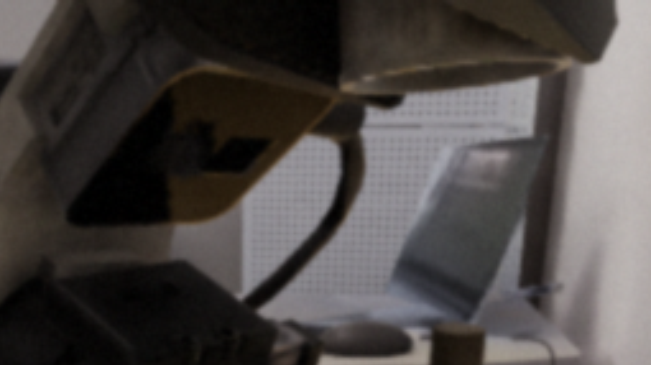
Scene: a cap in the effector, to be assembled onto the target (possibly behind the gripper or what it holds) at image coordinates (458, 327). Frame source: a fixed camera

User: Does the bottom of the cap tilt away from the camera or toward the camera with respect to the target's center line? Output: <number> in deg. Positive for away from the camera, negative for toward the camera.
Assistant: -5

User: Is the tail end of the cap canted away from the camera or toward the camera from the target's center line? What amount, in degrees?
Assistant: away, 5°

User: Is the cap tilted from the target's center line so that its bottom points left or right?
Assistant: right

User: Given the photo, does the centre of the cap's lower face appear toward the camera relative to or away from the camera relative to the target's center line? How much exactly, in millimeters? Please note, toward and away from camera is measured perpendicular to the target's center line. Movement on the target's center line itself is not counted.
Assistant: away, 3.0 mm

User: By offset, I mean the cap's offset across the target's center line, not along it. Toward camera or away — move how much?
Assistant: 3.0 mm toward the camera.

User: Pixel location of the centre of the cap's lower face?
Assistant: (451, 78)

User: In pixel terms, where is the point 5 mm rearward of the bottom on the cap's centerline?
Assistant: (450, 37)

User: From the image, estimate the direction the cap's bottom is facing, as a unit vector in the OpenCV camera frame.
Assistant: [0.07, 0.98, 0.18]

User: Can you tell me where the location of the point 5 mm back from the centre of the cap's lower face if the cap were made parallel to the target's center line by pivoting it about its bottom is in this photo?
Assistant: (454, 36)

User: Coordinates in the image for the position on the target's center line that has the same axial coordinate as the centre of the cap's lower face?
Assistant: (478, 77)

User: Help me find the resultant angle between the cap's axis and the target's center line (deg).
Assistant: 7°
